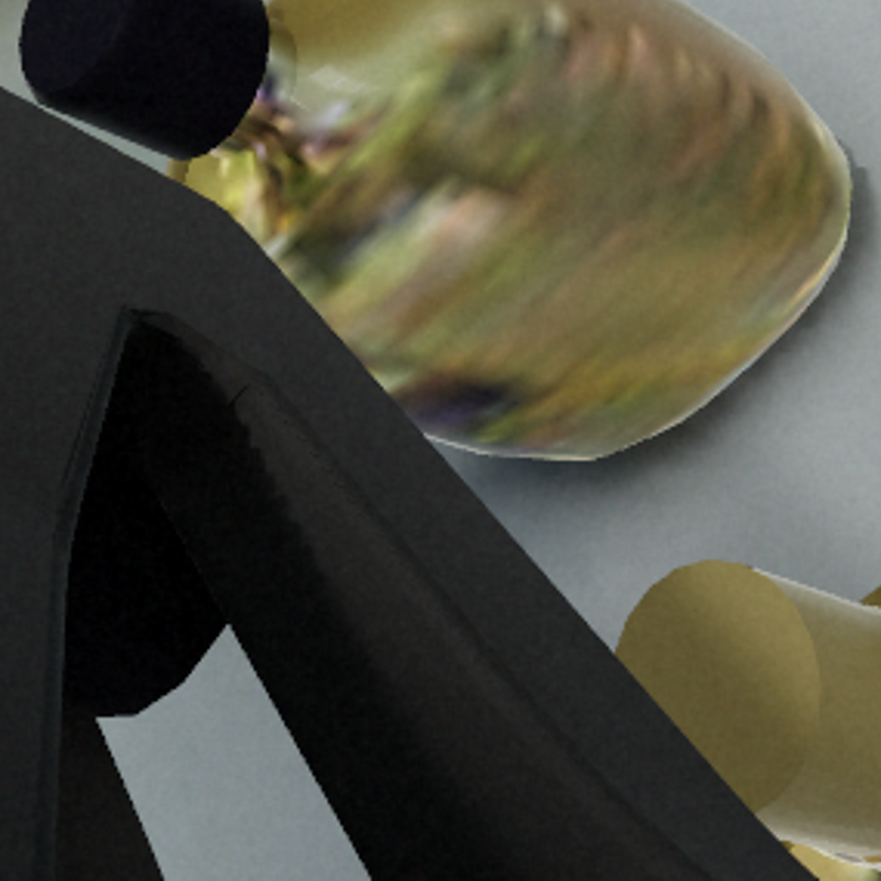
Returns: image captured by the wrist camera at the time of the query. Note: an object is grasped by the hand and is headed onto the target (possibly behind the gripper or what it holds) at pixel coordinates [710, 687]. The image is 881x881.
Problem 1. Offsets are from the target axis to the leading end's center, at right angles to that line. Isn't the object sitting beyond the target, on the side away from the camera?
Yes
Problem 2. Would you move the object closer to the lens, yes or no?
Yes
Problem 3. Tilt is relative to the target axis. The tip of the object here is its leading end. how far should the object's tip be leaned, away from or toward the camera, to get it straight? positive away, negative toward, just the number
+8°
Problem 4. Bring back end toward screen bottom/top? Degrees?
Toward screen bottom, 6°
